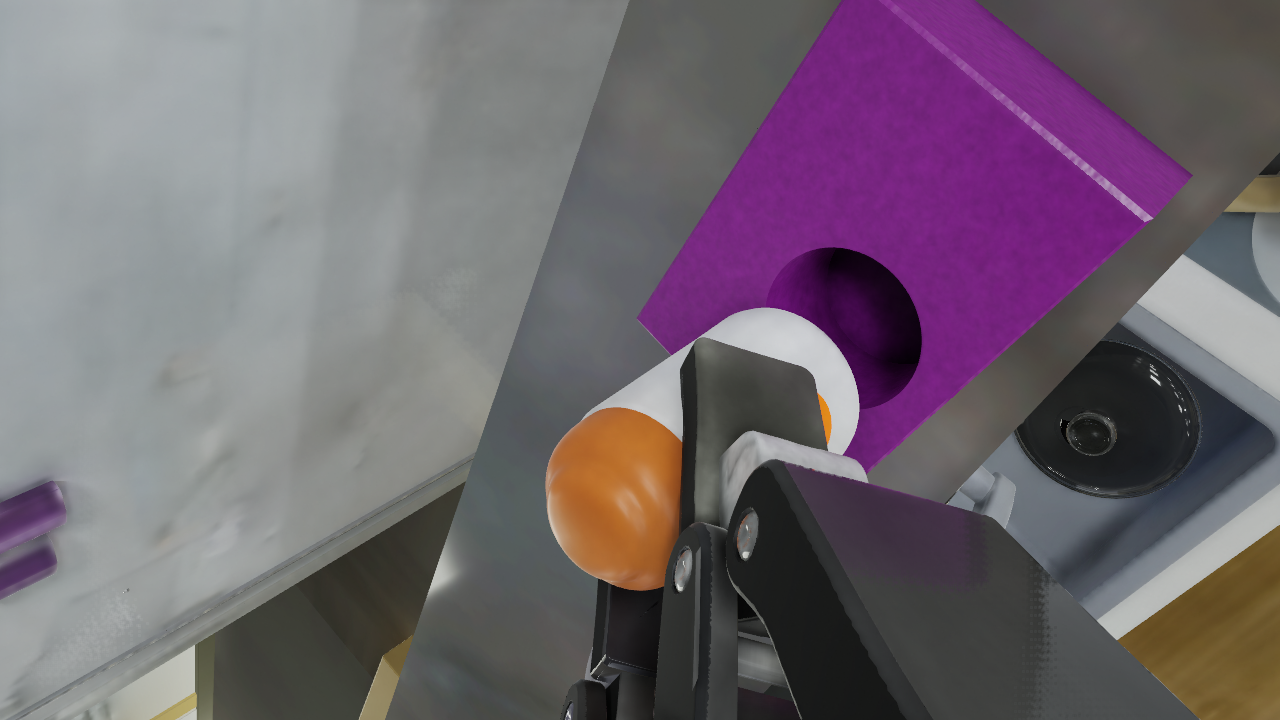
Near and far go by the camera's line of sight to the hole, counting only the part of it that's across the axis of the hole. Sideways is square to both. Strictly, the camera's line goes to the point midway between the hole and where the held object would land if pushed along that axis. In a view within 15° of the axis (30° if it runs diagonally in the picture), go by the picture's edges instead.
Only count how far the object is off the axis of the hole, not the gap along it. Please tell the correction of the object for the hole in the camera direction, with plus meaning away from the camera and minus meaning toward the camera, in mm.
-5.9 mm

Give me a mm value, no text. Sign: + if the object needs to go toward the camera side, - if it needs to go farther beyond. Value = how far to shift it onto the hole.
5.9

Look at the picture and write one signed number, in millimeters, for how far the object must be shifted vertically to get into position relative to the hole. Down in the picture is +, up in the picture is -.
-3.1 mm

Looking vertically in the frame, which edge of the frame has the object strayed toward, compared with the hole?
The bottom edge
